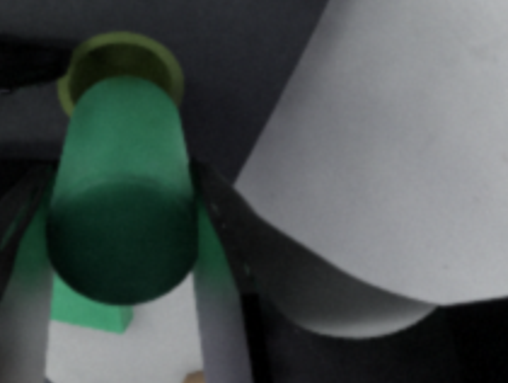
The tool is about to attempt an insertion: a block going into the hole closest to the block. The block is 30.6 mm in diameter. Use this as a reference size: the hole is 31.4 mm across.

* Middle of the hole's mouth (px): (120, 88)
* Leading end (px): (124, 128)
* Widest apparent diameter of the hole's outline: 105 px
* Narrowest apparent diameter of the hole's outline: 88 px
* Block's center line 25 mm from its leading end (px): (124, 165)
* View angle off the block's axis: 21°
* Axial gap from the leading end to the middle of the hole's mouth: 18.8 mm
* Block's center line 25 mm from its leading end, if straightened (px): (123, 190)
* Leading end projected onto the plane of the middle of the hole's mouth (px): (125, 89)
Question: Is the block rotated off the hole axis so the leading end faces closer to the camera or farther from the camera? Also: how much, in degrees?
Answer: 16° farther
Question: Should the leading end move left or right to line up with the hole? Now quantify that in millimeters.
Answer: 1.5 mm left
